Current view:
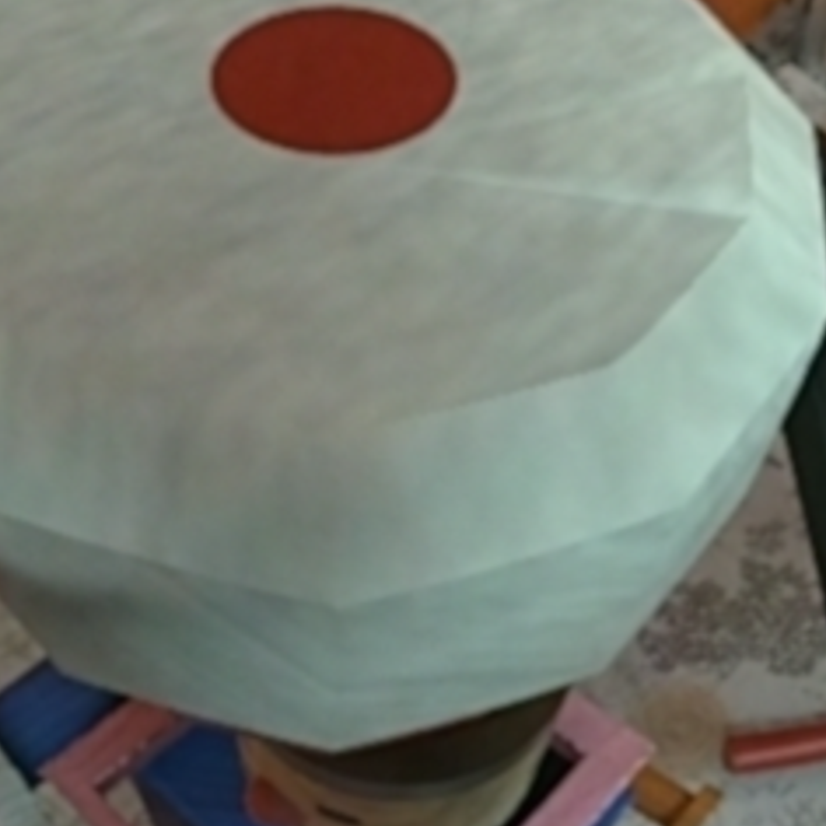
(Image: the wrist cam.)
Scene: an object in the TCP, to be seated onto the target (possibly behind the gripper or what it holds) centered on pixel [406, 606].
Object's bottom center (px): [328, 510]
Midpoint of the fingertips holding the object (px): [329, 199]
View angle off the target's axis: 28°
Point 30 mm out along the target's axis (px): [421, 478]
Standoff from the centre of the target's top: 24.4 mm
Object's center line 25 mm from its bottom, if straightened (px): [328, 367]
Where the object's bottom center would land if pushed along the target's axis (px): [328, 610]
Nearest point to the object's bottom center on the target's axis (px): [417, 506]

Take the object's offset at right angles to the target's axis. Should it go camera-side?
No.

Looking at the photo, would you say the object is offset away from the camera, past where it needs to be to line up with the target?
No

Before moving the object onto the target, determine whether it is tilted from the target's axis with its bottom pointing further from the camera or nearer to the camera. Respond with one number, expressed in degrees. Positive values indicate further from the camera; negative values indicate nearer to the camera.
2

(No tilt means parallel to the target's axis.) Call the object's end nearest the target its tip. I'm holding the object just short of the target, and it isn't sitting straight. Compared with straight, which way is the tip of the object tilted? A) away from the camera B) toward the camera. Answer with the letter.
A

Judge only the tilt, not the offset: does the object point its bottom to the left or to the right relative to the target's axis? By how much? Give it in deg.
0°

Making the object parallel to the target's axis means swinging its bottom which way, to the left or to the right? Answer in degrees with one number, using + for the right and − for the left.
0
